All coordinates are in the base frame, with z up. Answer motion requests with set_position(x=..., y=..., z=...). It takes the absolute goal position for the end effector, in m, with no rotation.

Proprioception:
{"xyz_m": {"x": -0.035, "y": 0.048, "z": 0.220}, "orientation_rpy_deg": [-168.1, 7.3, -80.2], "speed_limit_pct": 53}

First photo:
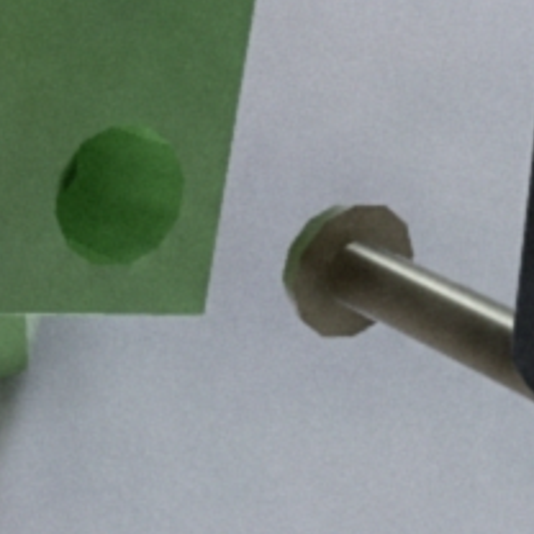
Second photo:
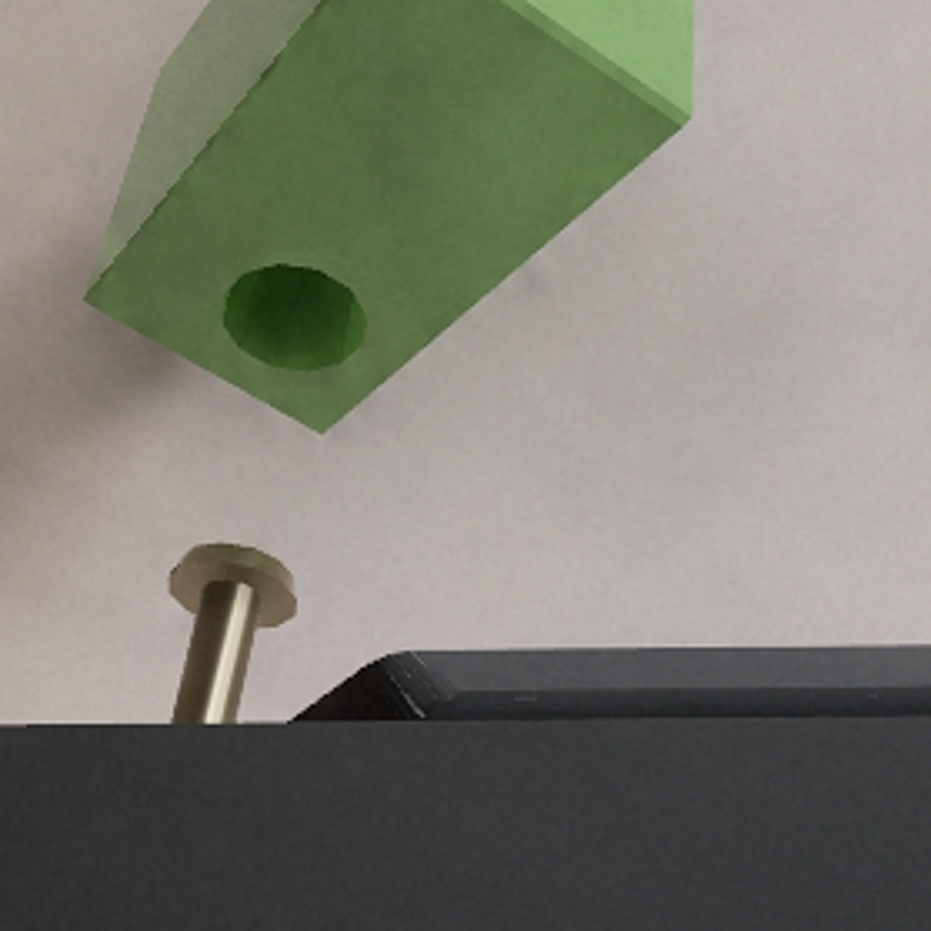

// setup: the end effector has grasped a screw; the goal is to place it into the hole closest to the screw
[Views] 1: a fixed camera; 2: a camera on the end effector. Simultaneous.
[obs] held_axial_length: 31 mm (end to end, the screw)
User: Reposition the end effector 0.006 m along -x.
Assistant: set_position(x=-0.041, y=0.048, z=0.220)
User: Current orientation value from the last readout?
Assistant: [-168.1, 7.3, -80.2]
